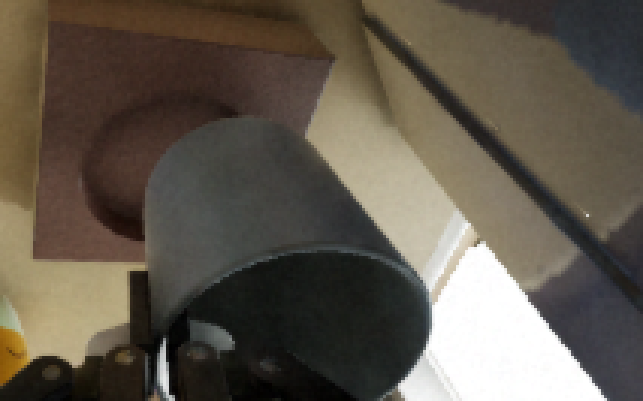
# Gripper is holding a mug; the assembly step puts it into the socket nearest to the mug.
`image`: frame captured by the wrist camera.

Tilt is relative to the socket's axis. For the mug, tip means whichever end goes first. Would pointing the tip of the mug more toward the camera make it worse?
No
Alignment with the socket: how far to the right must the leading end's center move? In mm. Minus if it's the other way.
-23.3
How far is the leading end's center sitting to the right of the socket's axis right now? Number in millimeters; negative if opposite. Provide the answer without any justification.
23.3
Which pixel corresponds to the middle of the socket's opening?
[171, 175]
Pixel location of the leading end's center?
[234, 198]
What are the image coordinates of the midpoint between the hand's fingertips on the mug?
[156, 293]
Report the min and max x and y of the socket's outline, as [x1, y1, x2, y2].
[78, 92, 259, 243]
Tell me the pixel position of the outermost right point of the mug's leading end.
[322, 168]
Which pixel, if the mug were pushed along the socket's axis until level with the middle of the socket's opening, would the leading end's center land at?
[218, 160]
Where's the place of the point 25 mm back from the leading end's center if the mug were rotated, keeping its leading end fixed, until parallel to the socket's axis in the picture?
[250, 236]
